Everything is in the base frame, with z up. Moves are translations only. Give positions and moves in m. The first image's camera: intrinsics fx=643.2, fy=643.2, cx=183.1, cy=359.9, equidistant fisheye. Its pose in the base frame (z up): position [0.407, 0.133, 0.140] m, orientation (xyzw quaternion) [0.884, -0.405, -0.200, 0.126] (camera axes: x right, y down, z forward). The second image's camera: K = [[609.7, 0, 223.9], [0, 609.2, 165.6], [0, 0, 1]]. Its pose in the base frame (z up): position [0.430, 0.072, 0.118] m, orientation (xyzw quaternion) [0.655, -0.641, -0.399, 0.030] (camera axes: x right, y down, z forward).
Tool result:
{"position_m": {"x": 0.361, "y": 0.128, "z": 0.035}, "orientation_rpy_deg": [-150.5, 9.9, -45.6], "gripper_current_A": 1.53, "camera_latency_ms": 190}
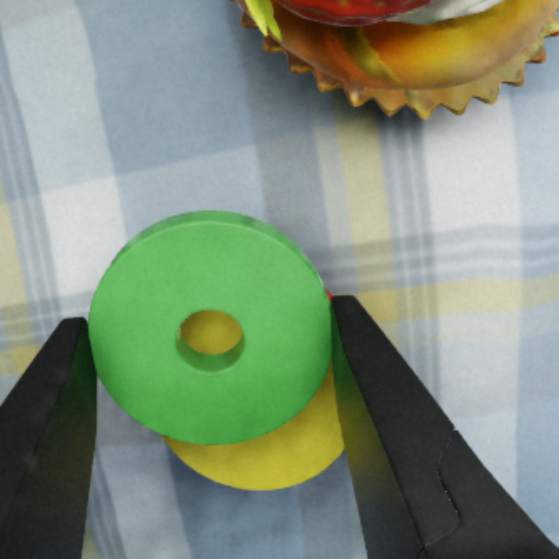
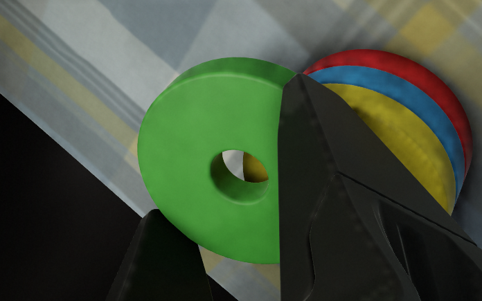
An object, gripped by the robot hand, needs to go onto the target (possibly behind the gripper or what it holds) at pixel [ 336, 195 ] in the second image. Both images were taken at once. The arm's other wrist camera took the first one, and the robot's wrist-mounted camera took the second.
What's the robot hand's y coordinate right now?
0.128
